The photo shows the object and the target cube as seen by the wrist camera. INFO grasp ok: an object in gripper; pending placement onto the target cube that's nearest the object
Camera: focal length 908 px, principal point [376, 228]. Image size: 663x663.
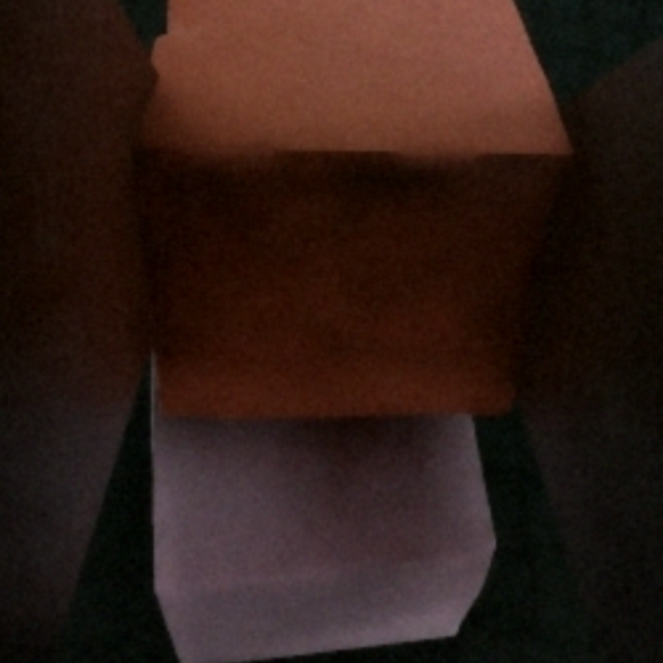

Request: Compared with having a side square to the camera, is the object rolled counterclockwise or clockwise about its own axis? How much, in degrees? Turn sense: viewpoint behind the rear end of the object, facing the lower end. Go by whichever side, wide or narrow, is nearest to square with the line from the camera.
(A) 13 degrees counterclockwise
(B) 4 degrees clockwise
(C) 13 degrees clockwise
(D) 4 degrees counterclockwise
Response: D
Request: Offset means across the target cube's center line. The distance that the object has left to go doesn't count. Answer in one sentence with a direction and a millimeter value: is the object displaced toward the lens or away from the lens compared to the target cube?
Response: It is displaced 12.6 mm away from the lens.
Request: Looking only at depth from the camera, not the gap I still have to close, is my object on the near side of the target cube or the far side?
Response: It's on the far side.
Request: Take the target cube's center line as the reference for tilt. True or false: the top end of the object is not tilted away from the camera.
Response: False
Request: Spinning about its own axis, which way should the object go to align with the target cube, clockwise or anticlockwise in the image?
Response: It should go anticlockwise.
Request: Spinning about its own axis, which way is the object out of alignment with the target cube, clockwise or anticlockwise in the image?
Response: It's out clockwise.
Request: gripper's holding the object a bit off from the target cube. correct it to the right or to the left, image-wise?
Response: to the left
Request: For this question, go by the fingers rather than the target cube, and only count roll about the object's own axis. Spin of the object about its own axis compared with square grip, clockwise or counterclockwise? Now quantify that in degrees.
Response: 2 degrees counterclockwise
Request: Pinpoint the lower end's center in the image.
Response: [333, 288]
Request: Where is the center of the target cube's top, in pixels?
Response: [312, 412]
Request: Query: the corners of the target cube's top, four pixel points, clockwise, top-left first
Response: [148, 292], [442, 269], [503, 554], [145, 598]
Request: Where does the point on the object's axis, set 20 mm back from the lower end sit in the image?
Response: [341, 138]
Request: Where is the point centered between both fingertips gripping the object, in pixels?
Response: [329, 186]
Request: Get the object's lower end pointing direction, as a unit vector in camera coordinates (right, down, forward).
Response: [-0.07, 0.77, 0.63]
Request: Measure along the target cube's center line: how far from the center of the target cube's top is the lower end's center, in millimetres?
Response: 5.0 mm
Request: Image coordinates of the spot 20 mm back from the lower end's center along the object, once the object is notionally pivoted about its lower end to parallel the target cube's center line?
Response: [339, 172]
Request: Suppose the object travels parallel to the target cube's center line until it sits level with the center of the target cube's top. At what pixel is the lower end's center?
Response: [332, 312]
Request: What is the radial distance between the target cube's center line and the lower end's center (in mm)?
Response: 12.7
